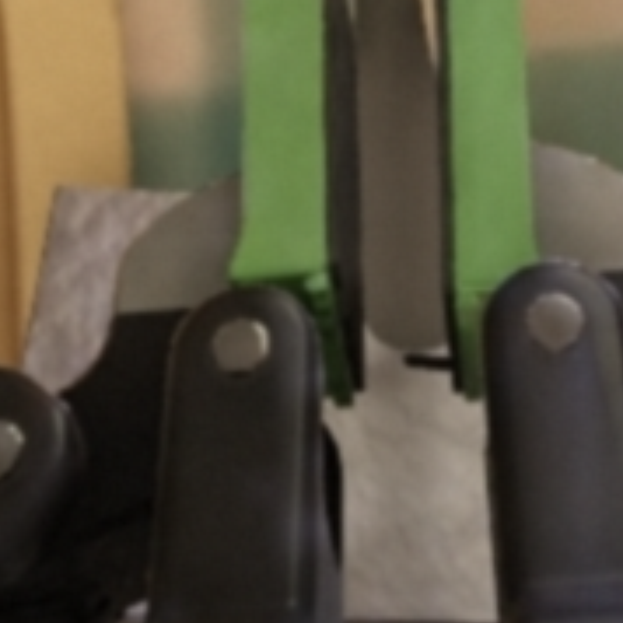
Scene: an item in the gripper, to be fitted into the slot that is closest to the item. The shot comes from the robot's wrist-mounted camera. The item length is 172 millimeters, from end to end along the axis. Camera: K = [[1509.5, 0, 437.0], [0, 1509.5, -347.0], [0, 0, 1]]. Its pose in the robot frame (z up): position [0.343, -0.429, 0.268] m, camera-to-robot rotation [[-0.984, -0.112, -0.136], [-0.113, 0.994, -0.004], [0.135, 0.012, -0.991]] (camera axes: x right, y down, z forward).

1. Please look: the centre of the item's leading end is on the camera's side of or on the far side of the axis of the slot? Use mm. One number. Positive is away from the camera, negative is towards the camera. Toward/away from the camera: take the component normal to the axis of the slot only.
-1.9
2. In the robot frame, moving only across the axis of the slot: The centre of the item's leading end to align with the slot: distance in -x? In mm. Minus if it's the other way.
6.2
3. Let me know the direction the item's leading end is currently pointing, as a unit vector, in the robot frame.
[-0.21, 0.75, -0.63]
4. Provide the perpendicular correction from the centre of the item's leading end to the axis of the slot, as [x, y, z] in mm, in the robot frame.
[-6.2, -0.1, -0.1]
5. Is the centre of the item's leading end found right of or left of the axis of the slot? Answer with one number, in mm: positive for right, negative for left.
-5.9
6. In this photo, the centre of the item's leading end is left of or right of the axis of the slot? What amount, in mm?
left, 5.9 mm
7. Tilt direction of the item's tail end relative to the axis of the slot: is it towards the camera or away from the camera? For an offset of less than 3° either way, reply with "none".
towards
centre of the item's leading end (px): (421, 349)
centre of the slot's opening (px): (460, 364)
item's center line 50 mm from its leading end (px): (404, 160)
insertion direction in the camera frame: [-0.17, 0.85, 0.50]
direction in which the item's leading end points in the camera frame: [0.03, 0.76, 0.65]
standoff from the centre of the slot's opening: 3.2 mm
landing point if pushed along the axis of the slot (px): (417, 363)
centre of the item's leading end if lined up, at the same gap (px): (463, 350)
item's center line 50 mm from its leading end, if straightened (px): (484, 101)
